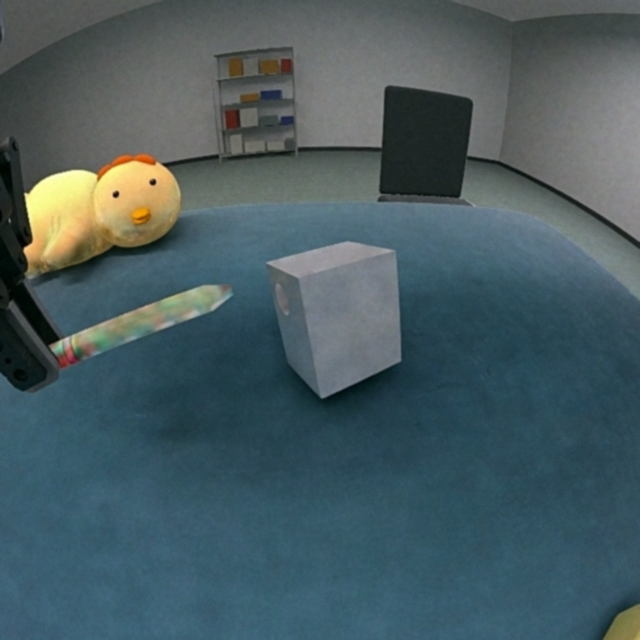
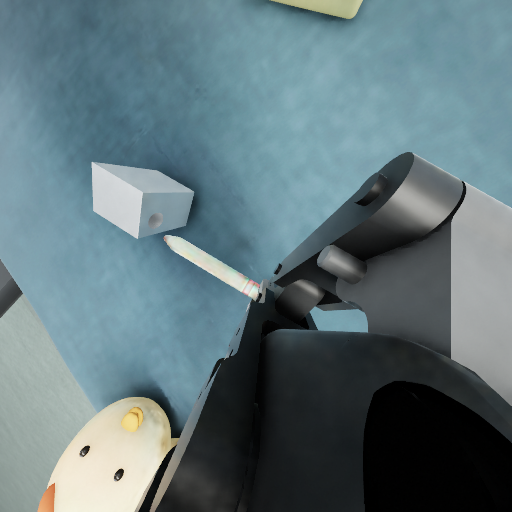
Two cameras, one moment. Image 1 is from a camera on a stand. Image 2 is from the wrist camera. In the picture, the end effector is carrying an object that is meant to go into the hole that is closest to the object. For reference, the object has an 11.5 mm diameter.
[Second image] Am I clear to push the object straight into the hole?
Not yet. Shift the object 7.3 mm up in the image and 8.3 mm farther from the camera. Then push it straight in.
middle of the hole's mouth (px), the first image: [282, 299]
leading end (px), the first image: [232, 289]
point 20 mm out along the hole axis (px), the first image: [240, 312]
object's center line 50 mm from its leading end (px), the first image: [124, 329]
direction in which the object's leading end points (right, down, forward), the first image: [0.87, -0.33, 0.36]
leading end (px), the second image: [165, 237]
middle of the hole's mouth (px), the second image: [156, 220]
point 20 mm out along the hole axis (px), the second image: [175, 232]
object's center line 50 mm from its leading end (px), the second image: [219, 269]
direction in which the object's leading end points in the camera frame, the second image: [-0.86, -0.50, 0.08]
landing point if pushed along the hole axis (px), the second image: [144, 223]
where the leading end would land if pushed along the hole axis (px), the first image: [276, 276]
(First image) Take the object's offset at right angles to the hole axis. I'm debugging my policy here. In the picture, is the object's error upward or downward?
Upward
